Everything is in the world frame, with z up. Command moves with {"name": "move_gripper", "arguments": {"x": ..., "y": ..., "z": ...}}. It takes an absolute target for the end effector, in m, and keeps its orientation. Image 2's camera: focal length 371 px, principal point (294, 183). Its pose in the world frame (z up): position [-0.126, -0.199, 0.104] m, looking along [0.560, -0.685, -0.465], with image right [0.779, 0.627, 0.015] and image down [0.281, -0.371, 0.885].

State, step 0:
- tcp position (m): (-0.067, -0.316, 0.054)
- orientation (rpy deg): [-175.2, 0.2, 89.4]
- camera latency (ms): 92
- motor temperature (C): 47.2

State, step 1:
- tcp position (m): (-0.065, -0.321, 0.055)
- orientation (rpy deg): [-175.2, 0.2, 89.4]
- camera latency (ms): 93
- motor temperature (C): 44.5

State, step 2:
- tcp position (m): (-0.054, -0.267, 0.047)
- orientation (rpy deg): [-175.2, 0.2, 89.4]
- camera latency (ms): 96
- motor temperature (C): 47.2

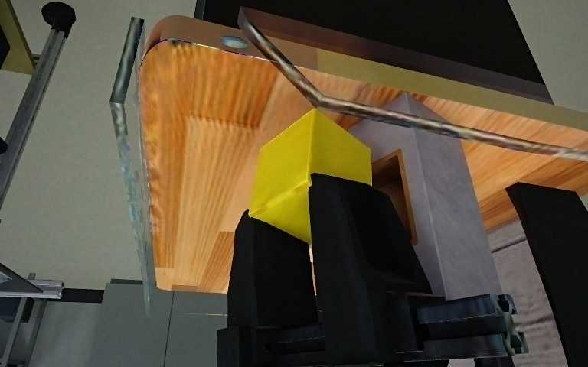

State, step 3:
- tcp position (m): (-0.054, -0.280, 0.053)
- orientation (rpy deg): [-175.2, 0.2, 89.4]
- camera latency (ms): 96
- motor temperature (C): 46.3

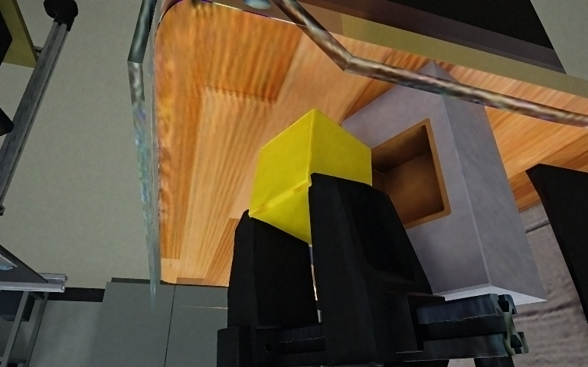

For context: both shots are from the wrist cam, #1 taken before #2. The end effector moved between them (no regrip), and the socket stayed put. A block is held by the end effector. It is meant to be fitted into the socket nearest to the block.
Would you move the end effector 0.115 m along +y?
{"name": "move_gripper", "arguments": {"x": -0.054, "y": -0.165, "z": 0.053}}

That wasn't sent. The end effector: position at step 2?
(-0.054, -0.267, 0.047)

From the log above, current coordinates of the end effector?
(-0.054, -0.280, 0.053)
